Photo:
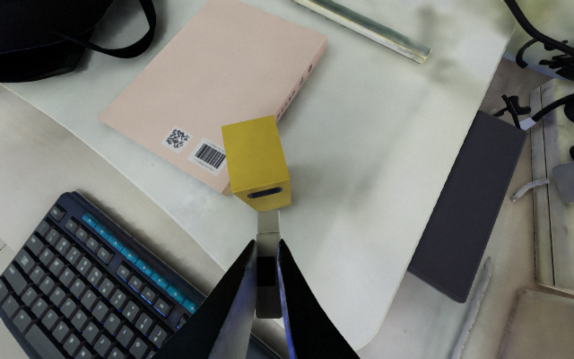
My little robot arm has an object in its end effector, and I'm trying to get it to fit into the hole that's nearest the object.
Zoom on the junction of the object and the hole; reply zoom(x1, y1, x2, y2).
zoom(170, 160, 340, 330)
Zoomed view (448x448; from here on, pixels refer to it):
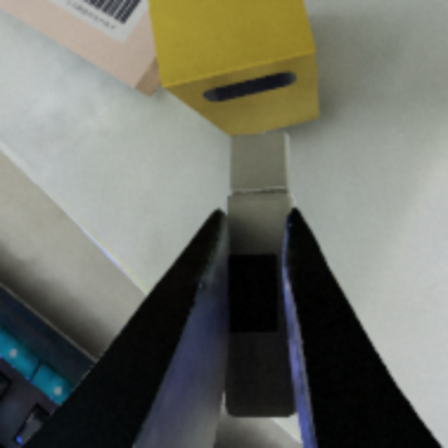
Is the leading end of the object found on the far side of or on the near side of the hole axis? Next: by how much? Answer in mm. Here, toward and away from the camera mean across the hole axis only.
Can't tell exactly from this view: probably between 9 mm to the near side and 1 mm to the far side. I'd look again from closer, or from another side.
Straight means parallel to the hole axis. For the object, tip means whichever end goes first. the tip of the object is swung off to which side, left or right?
right
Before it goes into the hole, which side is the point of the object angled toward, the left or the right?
It's angled toward the right.
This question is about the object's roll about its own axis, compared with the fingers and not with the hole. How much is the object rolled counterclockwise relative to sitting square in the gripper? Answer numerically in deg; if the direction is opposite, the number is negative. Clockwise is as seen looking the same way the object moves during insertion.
+8.4
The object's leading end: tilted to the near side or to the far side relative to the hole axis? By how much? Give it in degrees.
Far side, 1.6°
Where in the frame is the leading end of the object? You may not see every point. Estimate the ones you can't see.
(259, 134)
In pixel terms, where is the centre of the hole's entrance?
(250, 87)
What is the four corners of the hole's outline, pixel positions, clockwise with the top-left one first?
(203, 91), (290, 71), (293, 83), (215, 102)
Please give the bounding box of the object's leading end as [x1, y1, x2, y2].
[230, 131, 289, 138]
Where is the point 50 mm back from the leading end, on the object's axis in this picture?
(263, 401)
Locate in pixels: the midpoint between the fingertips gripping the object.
(260, 232)
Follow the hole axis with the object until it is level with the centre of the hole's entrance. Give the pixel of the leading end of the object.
(248, 82)
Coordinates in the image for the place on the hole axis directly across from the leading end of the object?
(261, 138)
